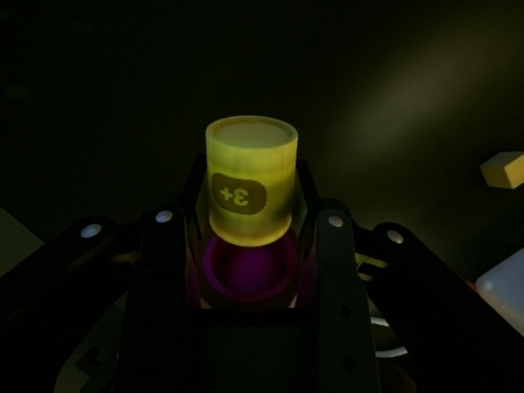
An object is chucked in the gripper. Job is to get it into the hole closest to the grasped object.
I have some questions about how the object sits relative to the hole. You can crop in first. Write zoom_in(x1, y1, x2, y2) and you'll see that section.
zoom_in(100, 70, 370, 340)
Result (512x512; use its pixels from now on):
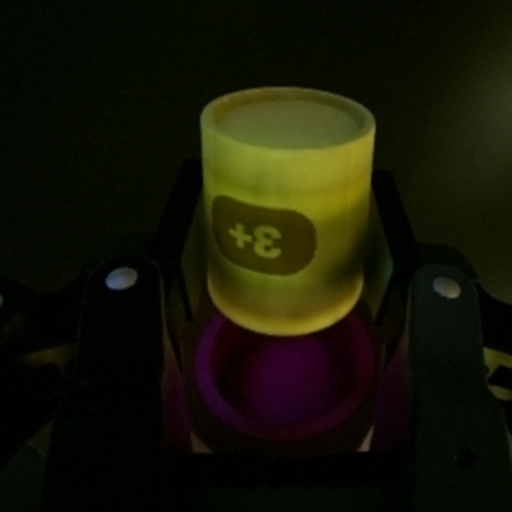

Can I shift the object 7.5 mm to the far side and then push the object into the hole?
Not yet. That move goes the wrong way. Tilt the object's tail end 3 degrees to the far side, pivoting on its leading end. Shift the object 7.5 mm to the near side. Then push it straight in.
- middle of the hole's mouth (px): (286, 349)
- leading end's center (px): (286, 271)
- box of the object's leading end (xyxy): [207, 225, 361, 335]
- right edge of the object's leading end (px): (361, 272)
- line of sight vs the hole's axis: 37 degrees
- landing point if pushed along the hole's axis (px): (286, 331)
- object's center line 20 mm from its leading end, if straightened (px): (285, 217)
